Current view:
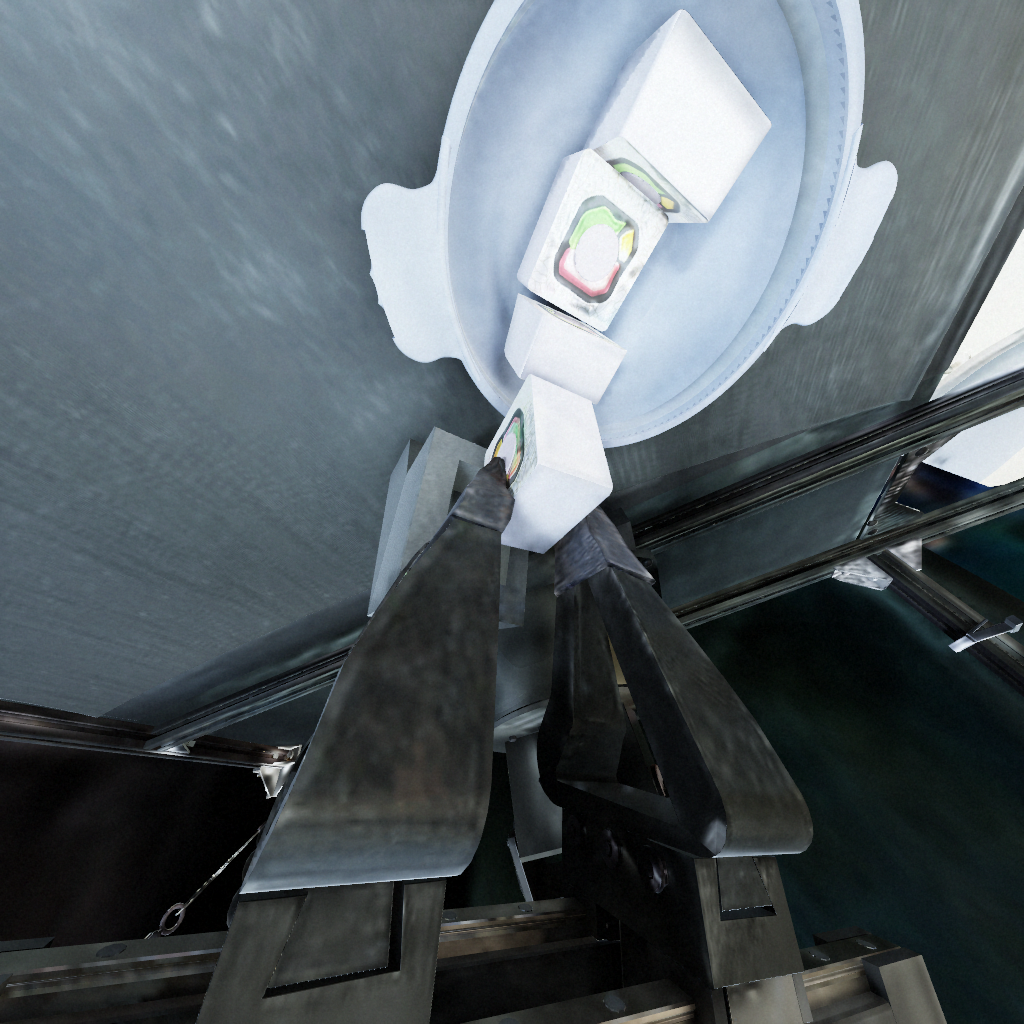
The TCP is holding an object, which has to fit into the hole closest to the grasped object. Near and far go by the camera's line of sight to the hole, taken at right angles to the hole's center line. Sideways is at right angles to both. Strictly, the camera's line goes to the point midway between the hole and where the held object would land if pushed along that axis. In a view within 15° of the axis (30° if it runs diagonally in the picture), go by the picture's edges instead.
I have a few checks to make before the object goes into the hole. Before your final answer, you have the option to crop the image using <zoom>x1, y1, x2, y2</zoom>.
<zoom>360, 380, 590, 610</zoom>
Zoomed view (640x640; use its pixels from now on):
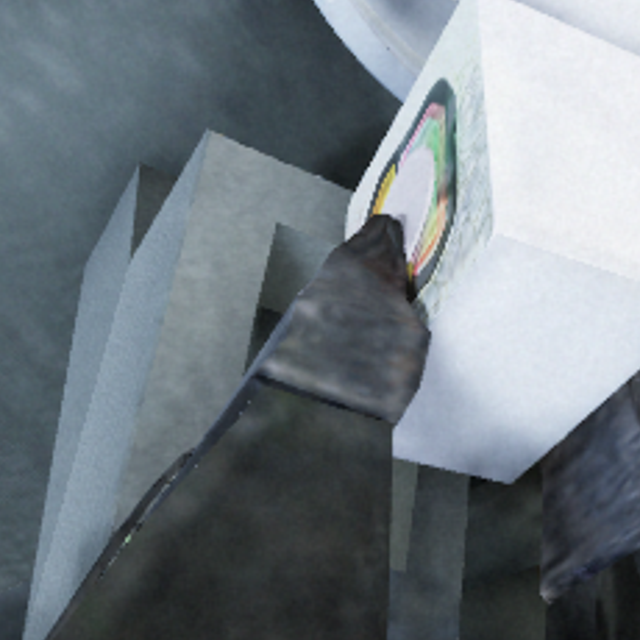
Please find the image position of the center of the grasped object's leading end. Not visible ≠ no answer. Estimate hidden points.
[421, 338]
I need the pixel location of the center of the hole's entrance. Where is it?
[338, 390]
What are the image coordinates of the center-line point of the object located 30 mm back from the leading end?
[544, 176]
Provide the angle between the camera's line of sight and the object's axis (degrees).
45 degrees
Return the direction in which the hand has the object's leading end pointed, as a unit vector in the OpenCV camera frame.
[-0.43, 0.54, 0.73]
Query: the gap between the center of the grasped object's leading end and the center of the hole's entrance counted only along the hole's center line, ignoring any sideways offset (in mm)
6.1 mm
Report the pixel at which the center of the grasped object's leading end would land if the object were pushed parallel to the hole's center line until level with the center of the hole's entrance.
[397, 355]
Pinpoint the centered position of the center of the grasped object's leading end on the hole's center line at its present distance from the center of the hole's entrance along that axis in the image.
[360, 374]
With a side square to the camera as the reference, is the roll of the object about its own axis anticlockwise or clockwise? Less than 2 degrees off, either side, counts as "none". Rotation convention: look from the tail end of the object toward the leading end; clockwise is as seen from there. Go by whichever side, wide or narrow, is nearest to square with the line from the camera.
Anticlockwise
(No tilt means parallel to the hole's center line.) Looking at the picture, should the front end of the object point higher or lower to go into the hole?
higher
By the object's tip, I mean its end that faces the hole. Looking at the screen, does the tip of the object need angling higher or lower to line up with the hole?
Higher
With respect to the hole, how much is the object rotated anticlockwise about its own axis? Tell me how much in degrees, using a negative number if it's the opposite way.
0
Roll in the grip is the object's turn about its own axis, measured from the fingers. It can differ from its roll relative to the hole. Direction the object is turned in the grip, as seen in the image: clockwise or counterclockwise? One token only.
counterclockwise
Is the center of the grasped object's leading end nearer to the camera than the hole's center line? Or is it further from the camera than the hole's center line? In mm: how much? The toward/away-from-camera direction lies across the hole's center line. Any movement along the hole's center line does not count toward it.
Further, 10.8 mm
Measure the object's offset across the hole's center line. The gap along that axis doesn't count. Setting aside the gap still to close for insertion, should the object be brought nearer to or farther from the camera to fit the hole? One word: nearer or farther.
nearer
